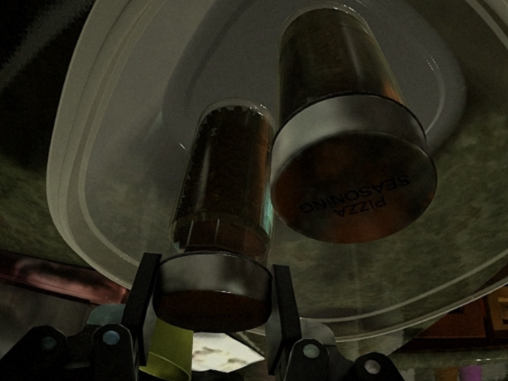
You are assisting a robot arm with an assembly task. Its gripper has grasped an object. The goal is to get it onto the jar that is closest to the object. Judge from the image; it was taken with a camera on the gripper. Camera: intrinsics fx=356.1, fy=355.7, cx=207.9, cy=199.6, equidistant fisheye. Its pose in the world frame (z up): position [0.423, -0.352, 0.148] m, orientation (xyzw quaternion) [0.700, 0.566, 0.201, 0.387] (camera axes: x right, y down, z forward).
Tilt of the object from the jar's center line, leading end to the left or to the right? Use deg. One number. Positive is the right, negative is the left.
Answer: -5
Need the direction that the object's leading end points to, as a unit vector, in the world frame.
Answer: [-0.02, -0.08, -1.00]
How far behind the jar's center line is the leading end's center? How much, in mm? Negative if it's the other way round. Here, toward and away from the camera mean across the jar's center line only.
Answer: +3.3
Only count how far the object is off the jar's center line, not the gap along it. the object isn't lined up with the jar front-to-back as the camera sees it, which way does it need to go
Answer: forward, toward the camera
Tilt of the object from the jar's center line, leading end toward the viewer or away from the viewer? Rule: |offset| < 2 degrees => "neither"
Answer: neither
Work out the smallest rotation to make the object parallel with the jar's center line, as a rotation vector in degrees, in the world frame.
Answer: [4, -1, 0]
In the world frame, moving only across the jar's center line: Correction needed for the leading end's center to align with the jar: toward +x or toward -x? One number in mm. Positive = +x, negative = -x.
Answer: -3.1
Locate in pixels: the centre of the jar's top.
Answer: (214, 271)
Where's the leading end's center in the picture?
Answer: (213, 279)
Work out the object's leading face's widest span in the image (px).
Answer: 119 px
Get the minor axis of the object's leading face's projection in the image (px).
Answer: 53 px
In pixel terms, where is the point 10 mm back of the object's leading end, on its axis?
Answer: (211, 304)
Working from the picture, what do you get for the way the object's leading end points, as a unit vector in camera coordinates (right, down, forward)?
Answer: [0.08, -0.77, 0.63]
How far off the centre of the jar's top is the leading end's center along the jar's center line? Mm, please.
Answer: 2.0 mm
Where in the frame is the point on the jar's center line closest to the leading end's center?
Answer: (213, 276)
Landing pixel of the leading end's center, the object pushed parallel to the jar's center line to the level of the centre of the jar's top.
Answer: (214, 275)
